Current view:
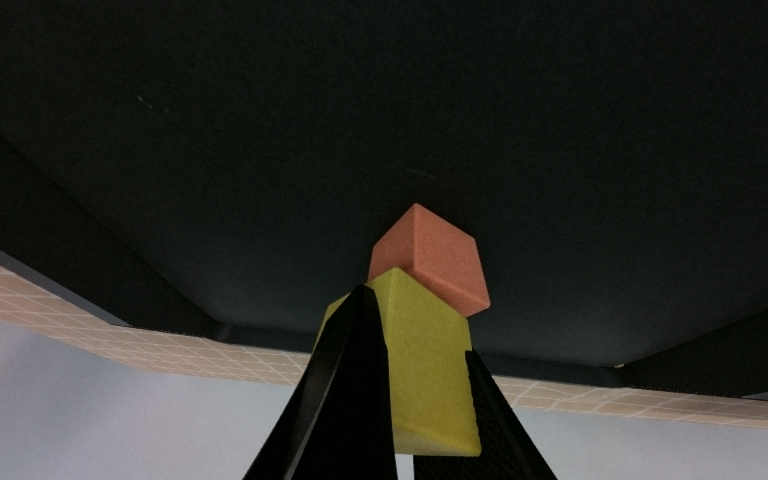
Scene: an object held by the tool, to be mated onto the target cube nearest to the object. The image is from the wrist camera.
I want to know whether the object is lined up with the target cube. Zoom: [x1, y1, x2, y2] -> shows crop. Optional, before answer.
[280, 140, 580, 440]
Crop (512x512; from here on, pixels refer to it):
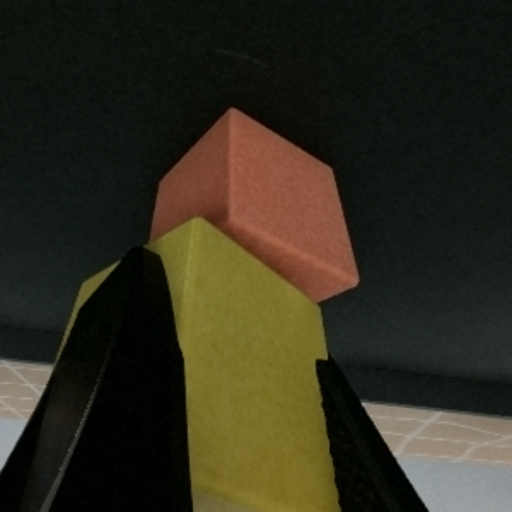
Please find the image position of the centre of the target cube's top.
(243,287)
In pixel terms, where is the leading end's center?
(197,291)
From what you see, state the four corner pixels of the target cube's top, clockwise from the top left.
(138,288), (231,219), (363,286), (252,334)
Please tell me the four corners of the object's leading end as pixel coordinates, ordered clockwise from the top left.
(81,279), (198,209), (321,303), (196,345)
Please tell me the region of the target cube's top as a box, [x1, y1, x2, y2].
[138, 219, 363, 334]
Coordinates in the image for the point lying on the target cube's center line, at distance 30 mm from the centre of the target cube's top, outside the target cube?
(246,452)
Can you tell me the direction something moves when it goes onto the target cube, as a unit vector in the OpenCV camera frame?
[0.11, -0.71, 0.70]
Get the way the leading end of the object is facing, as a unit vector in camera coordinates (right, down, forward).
[0.13, -0.66, 0.74]
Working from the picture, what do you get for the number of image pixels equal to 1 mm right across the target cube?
4.6
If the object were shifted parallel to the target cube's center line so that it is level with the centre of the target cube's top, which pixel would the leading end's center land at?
(199,269)
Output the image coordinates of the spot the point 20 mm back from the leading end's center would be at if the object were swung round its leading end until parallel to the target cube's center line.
(189,402)
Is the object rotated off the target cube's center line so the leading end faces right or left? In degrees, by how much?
Right, 1°
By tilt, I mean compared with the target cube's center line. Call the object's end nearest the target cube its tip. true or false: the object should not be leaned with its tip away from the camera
true
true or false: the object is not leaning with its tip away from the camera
false
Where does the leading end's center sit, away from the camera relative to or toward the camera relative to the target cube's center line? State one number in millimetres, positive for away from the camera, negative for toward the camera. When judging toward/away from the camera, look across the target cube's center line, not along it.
-7
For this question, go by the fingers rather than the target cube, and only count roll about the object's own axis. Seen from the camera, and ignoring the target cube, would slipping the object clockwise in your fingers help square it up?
No
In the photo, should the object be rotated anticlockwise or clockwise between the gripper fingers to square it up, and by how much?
It should be rotated 9° anticlockwise between the fingers.
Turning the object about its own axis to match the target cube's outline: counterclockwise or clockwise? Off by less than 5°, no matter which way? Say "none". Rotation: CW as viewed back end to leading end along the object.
Counterclockwise
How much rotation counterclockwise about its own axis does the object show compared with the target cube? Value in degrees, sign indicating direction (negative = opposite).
-10
